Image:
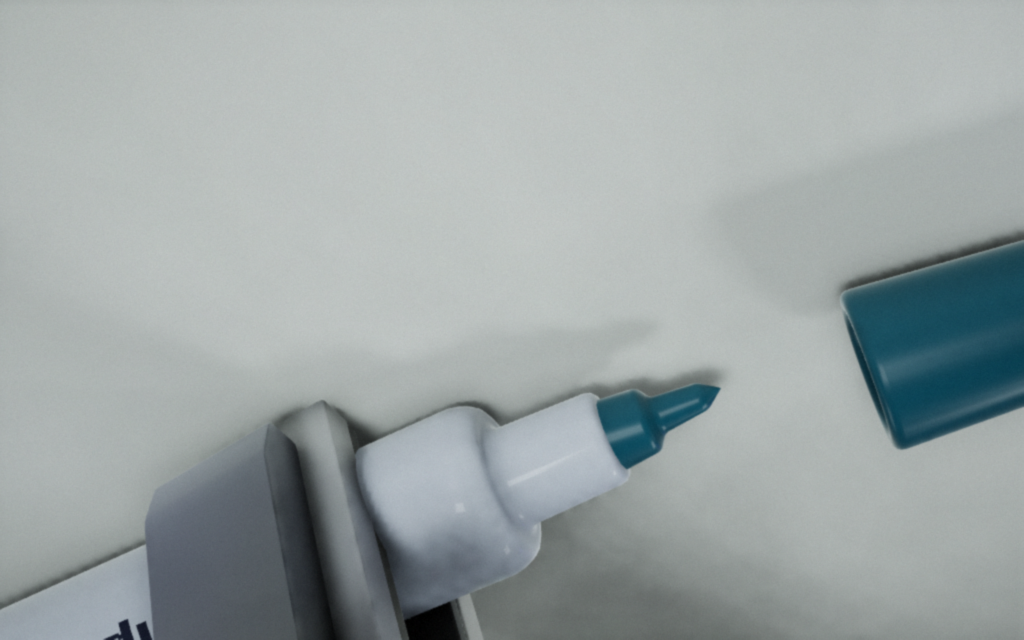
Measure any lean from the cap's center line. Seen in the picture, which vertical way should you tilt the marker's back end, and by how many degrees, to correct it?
Up, 5°
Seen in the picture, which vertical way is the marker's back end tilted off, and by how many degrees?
Down, 5°
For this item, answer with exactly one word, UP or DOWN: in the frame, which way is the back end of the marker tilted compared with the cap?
DOWN
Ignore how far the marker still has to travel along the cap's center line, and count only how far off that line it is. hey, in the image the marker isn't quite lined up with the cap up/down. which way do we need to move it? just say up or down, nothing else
down
